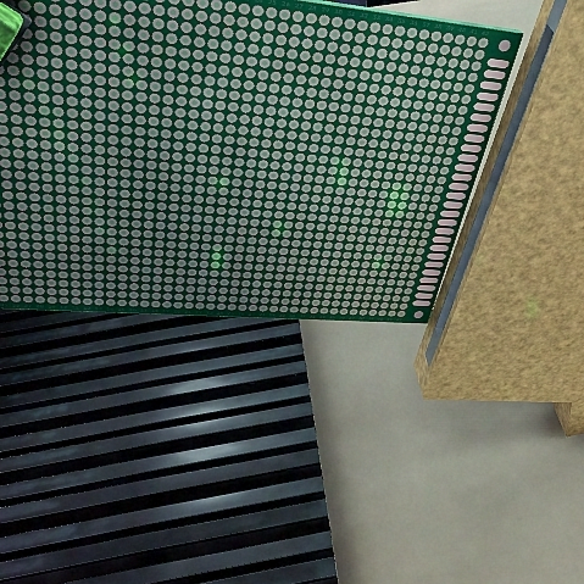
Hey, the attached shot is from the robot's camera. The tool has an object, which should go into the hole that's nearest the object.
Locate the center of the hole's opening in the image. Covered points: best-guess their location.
(486, 201)

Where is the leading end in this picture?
(469, 195)

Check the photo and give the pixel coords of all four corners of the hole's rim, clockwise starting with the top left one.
(547, 23), (554, 32), (438, 339), (435, 328)

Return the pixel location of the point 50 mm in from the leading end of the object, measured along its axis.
(254, 177)

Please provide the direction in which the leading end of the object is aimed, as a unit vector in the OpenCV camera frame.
[0.96, 0.04, 0.29]

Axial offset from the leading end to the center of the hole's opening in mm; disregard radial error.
1 mm

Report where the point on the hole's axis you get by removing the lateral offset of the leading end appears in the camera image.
(480, 201)

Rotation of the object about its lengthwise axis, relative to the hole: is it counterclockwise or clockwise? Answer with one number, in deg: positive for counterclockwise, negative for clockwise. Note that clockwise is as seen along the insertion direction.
1

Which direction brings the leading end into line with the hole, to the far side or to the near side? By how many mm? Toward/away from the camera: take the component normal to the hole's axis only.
Near side, 7 mm

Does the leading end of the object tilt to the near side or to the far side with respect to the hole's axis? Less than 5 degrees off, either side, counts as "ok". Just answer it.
ok

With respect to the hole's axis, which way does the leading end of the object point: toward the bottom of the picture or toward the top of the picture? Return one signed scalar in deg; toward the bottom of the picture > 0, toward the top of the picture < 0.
-1
